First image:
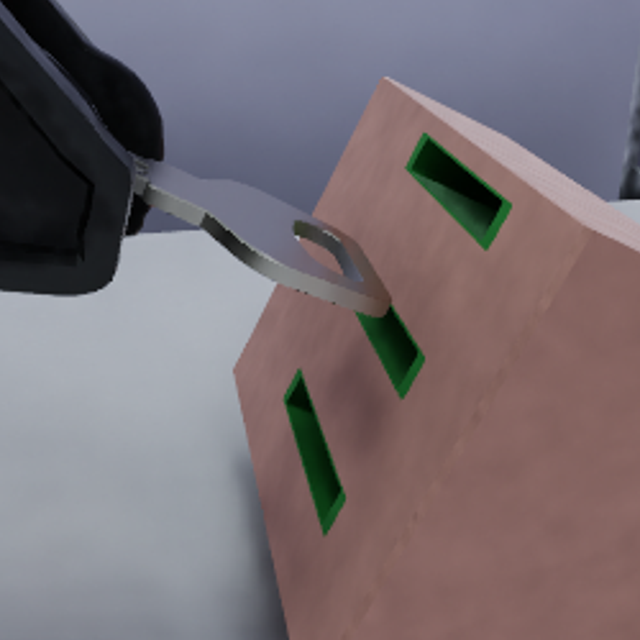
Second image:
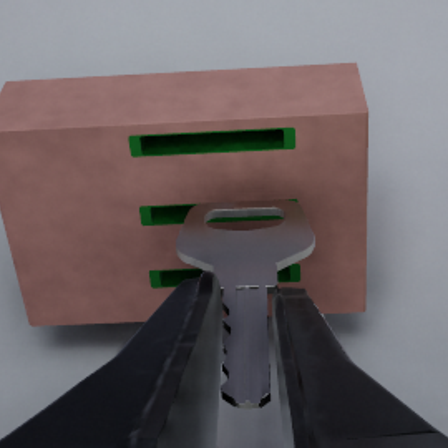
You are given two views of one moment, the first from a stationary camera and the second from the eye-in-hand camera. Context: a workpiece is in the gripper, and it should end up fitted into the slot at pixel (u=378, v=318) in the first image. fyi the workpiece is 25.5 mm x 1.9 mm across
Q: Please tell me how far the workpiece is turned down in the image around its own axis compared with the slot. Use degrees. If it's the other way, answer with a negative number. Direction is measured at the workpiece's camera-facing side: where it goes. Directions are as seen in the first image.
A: +1
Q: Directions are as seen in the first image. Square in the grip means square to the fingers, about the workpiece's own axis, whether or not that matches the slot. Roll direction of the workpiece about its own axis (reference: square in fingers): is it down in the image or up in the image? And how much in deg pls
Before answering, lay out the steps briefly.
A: Across its leading end, its midline runs from (367, 285) to (376, 269)
Square in the fingers, that would run from (367, 285) to (376, 269)
So it's rolled about 0°
Answer: 0 degrees
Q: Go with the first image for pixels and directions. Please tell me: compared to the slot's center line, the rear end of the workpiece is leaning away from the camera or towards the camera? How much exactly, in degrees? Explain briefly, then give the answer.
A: If it were straight, the workpiece would be seen about 70° from end-on
It's seen about 70° from end-on
Its rear end leans 70 - 70 = 0°
Answer: 0 degrees
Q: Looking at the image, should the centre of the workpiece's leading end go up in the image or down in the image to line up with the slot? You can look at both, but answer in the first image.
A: Down
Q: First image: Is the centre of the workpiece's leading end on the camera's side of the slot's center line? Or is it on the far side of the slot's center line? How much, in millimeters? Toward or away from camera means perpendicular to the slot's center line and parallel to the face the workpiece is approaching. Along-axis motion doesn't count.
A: 6.8 mm to the camera's side
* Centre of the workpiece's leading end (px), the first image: (371, 277)
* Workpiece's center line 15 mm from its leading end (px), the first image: (241, 220)
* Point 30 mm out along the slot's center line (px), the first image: (127, 211)
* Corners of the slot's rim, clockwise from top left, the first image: (361, 260), (418, 352), (398, 389), (346, 290)
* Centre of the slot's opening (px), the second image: (218, 212)
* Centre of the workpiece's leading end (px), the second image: (245, 204)
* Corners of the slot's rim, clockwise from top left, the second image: (149, 207), (286, 200), (287, 217), (152, 224)
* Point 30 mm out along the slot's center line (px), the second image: (213, 314)
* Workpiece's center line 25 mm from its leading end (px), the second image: (245, 289)
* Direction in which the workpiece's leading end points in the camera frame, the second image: [0.00, -0.50, 0.86]
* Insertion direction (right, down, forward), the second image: [0.01, -0.51, 0.86]
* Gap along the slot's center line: 5.0 mm
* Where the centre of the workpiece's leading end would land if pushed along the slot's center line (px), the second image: (245, 189)
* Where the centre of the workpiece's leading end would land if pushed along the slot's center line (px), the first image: (413, 295)
